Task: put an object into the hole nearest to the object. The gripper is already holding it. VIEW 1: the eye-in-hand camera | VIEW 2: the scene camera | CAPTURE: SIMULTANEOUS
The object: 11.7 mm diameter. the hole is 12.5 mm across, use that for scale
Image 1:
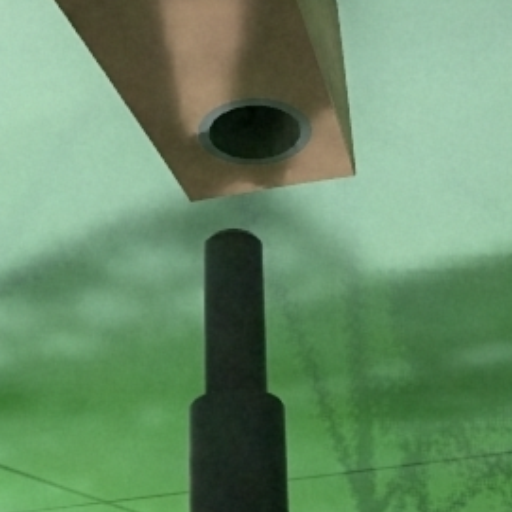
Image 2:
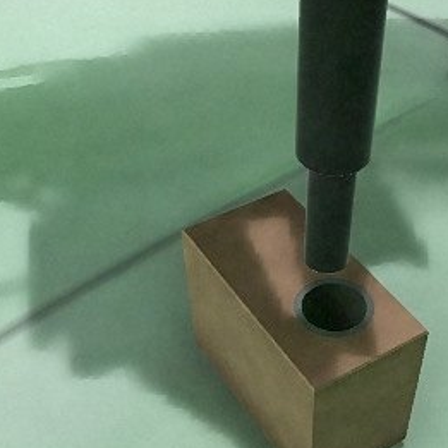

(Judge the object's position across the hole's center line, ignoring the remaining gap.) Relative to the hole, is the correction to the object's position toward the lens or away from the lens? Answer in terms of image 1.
Toward the lens
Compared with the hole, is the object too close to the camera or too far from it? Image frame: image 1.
Too far
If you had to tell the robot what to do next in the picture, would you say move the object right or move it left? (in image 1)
I'd say move it right.
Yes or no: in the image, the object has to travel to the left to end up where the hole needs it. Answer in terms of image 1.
No
